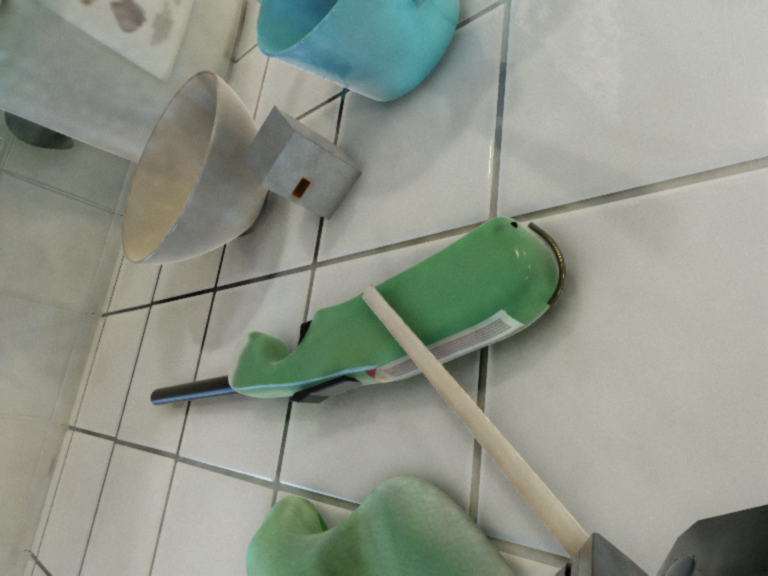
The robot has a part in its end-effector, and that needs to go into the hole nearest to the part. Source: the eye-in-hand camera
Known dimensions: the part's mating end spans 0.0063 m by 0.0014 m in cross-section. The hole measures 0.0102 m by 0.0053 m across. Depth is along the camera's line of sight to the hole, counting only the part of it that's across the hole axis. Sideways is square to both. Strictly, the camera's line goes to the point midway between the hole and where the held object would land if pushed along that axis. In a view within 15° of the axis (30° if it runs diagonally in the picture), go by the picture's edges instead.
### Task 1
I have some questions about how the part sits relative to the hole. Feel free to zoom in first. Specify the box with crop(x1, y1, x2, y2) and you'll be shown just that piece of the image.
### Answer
crop(240, 130, 480, 370)
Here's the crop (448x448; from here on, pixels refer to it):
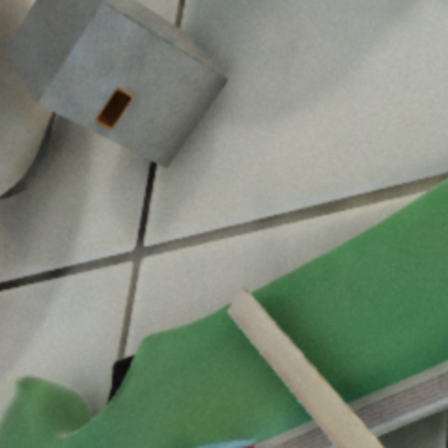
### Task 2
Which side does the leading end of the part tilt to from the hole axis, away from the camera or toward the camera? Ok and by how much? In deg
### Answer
Away, 6°
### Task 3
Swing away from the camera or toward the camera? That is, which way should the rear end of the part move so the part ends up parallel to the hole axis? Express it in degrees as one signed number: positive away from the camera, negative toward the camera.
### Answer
6
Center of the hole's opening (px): [114, 108]
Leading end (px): [236, 300]
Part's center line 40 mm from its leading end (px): [329, 411]
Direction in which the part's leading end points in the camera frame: [-0.43, -0.48, 0.76]
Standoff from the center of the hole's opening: 87.0 mm
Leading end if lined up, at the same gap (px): [244, 294]
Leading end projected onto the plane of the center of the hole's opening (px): [108, 112]
